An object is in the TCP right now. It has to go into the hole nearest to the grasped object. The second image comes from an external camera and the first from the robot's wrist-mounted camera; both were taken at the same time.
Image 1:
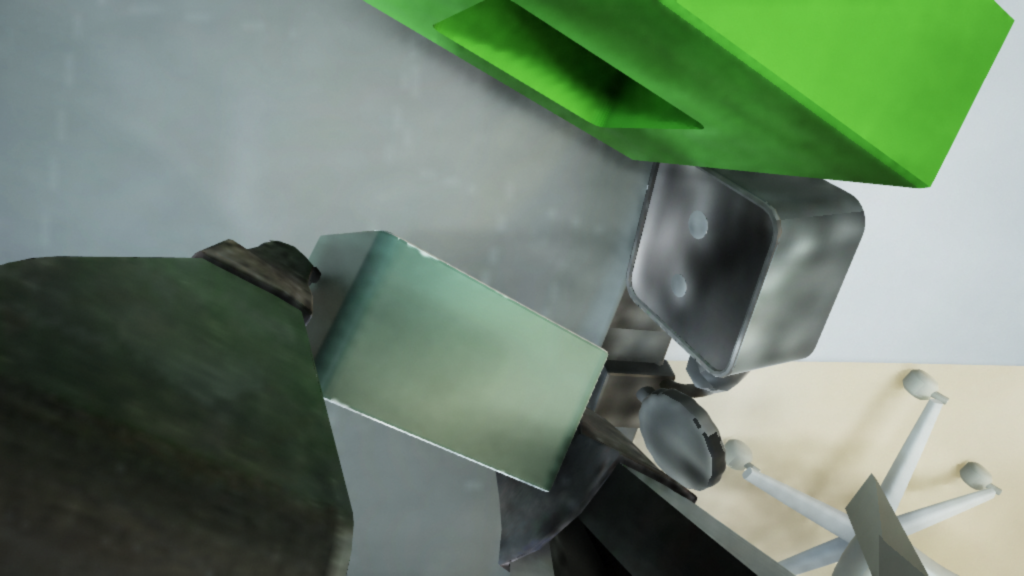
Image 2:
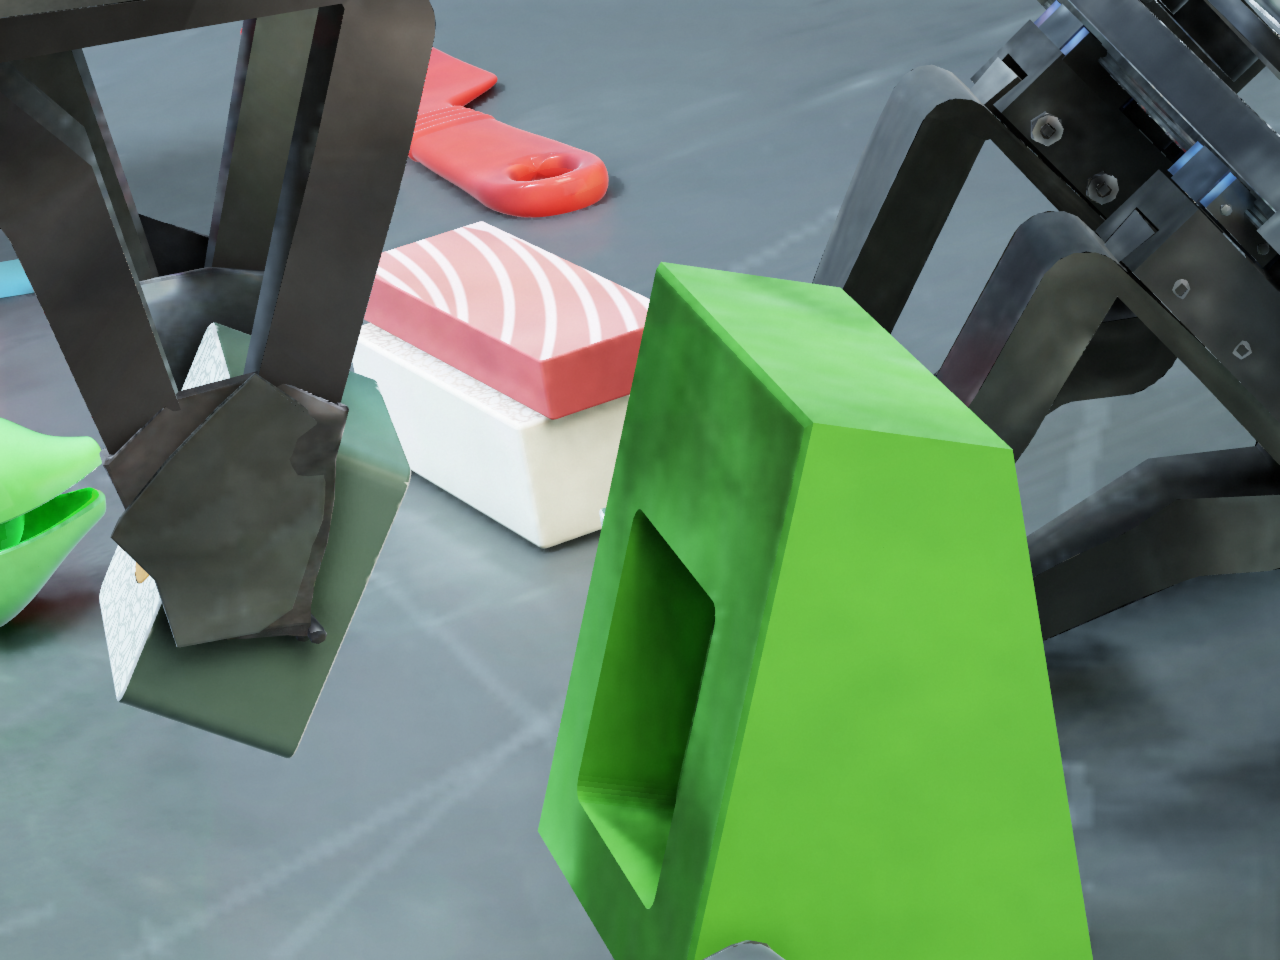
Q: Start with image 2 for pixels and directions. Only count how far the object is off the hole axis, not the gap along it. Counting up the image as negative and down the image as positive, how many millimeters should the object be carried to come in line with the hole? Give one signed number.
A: +11.8 mm
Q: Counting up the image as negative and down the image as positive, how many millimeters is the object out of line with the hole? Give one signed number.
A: -11.8 mm
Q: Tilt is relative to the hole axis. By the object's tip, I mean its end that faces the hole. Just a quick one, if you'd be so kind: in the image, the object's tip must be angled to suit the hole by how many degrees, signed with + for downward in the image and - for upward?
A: -12°
